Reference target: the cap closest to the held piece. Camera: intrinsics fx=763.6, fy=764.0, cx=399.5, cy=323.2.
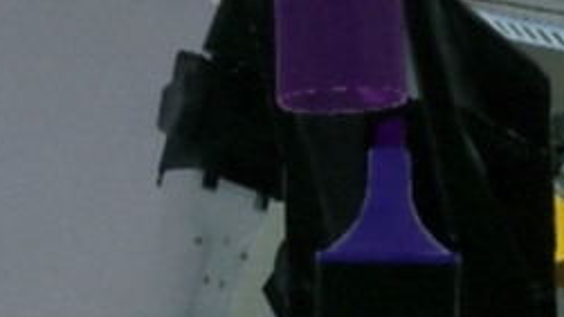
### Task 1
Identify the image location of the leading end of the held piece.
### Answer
(390, 116)
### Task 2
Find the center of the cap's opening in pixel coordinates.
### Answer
(342, 100)
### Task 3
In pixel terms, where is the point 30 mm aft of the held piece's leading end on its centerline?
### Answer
(388, 274)
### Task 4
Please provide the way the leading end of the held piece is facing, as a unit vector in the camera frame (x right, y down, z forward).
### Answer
[0.02, -1.00, -0.07]
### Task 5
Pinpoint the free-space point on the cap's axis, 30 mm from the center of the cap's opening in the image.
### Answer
(347, 245)
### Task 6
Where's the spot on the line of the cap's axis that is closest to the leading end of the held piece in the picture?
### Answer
(343, 135)
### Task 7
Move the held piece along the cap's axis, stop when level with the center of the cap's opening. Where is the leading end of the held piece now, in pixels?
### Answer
(389, 78)
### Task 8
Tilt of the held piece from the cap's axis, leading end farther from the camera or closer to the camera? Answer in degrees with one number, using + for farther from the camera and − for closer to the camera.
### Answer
-5.0
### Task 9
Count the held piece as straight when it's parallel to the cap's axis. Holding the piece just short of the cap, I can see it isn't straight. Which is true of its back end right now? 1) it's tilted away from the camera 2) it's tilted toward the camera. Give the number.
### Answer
1
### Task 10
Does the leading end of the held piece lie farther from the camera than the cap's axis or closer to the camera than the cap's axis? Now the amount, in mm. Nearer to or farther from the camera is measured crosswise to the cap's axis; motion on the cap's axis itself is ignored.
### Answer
closer, 12.9 mm
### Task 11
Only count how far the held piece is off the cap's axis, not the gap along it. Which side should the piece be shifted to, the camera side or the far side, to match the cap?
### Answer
The far side, 12.9 mm.
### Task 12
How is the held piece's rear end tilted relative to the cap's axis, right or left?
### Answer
left
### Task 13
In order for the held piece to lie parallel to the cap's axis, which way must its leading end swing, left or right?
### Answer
left
